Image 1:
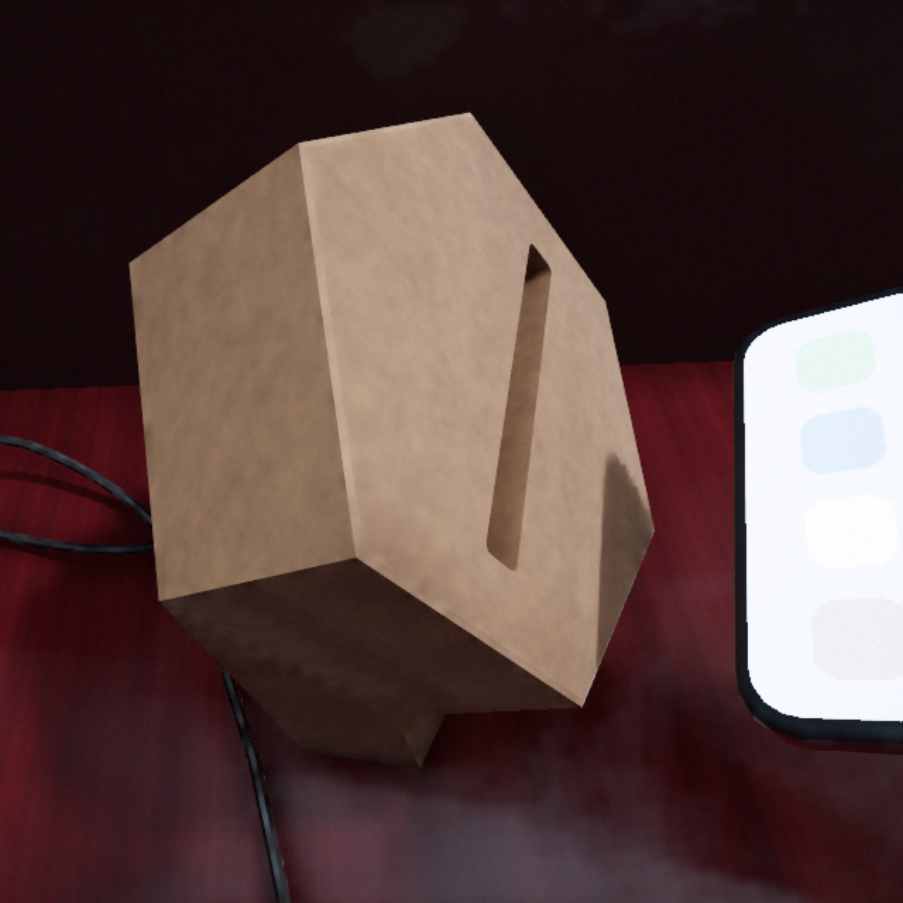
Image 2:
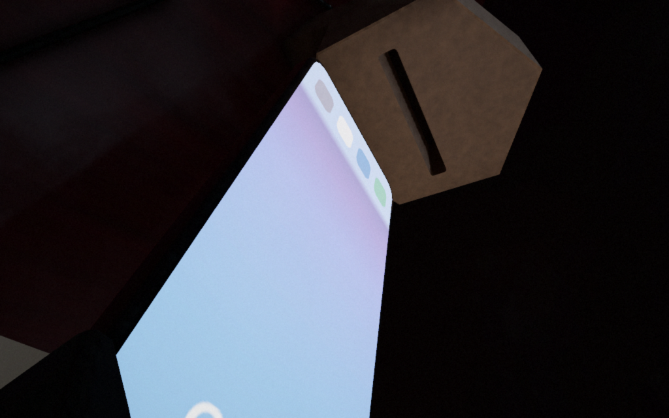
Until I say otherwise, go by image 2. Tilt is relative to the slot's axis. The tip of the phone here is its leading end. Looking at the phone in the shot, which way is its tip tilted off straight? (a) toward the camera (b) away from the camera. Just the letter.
b

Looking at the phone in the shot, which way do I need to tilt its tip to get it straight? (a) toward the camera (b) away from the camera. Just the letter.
a

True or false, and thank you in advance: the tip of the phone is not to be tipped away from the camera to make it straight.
True

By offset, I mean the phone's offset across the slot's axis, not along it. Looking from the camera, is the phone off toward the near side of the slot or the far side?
Near side

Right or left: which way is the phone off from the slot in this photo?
It's off to the left.

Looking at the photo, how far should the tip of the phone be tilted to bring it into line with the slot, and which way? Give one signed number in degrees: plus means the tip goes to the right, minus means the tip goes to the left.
-3°

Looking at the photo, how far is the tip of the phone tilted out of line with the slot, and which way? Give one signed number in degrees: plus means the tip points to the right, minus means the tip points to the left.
3°

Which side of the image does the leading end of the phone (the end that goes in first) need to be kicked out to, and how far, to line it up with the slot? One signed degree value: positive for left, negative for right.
3°

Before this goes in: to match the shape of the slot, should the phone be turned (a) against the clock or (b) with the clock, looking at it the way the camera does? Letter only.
b

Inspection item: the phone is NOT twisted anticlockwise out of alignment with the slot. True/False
False

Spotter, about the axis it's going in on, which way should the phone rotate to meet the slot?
Clockwise
